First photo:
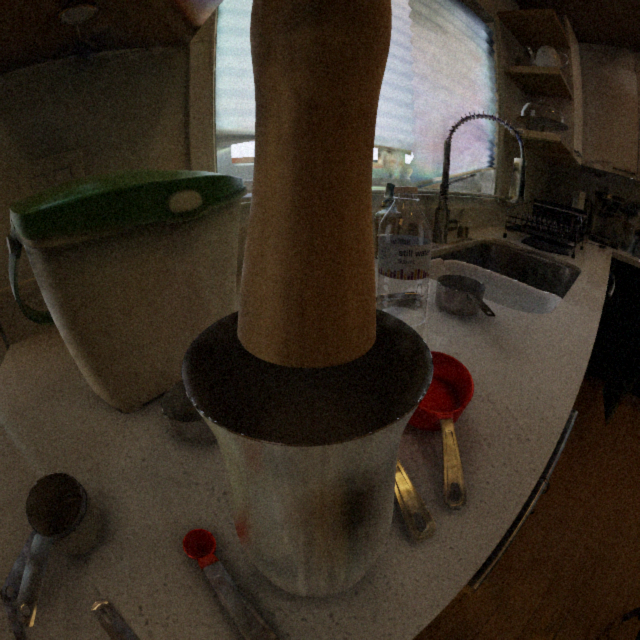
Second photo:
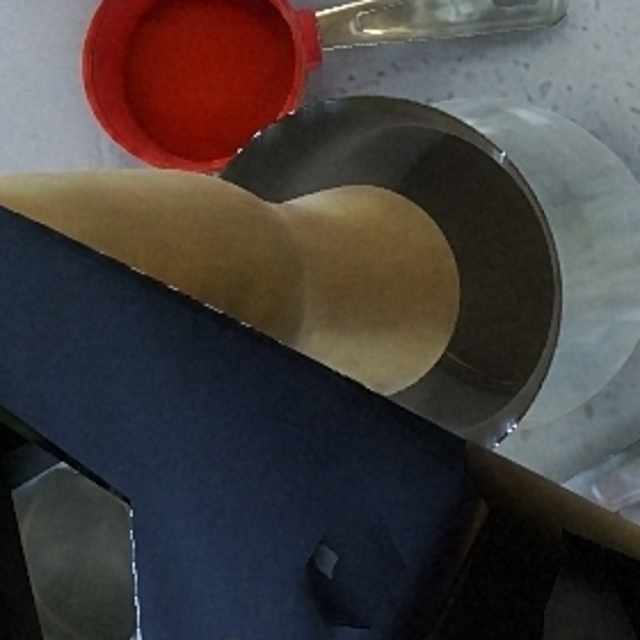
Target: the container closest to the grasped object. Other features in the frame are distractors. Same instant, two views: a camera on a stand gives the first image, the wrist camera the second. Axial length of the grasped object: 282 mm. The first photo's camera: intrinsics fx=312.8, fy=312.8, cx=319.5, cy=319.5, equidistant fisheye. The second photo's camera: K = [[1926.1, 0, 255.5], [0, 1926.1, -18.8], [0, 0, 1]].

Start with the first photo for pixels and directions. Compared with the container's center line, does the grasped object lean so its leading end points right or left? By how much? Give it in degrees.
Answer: 2.7° left

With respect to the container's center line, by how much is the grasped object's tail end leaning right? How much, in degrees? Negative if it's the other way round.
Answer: 2.7

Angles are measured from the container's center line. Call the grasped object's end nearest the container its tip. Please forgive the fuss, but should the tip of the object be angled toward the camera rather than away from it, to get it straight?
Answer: No

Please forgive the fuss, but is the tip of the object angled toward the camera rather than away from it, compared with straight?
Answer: Yes

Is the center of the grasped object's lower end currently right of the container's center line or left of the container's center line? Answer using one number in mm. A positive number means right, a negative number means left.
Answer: 0

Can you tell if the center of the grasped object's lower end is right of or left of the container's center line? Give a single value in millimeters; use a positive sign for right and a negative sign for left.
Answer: 0
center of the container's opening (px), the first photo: (306, 350)
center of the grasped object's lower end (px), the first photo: (306, 334)
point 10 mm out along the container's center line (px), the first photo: (306, 322)
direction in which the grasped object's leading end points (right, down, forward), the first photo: [-0.04, 0.91, 0.41]
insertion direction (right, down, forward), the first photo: [0.00, 0.89, 0.46]
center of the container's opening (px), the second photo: (369, 289)
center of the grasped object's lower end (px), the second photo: (360, 291)
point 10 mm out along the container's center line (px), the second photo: (355, 293)
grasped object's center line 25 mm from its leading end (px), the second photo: (318, 292)
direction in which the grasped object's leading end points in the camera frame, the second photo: [0.37, 0.14, 0.92]
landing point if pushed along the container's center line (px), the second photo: (368, 289)
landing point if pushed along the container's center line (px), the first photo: (307, 349)

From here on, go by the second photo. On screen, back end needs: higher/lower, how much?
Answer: Lower, 3.6°

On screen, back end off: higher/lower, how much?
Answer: Higher, 3.6°
